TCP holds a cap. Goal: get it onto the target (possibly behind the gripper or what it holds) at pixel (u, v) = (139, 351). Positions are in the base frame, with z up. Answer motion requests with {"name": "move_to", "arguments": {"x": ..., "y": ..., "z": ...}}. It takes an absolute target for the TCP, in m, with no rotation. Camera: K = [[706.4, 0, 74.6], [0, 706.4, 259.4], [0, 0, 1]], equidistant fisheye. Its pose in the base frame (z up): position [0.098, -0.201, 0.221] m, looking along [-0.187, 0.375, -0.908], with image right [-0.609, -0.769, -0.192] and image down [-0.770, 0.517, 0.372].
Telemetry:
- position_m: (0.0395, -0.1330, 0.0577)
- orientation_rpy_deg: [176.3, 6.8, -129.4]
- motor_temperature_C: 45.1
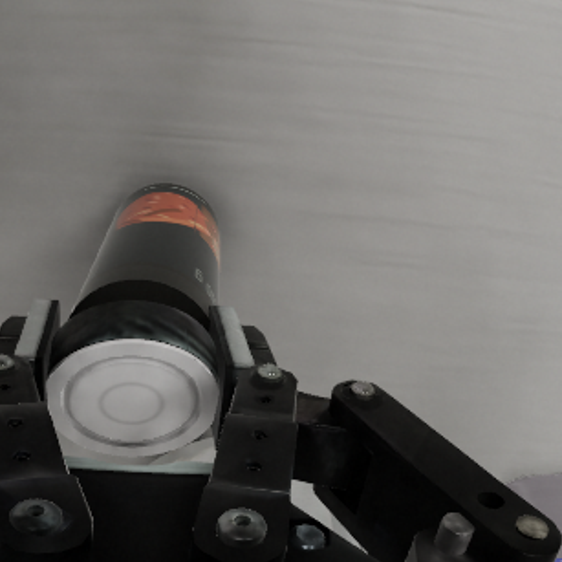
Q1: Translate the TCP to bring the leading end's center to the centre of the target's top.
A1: {"name": "move_to", "arguments": {"x": 0.0364, "y": -0.1312, "z": 0.0455}}
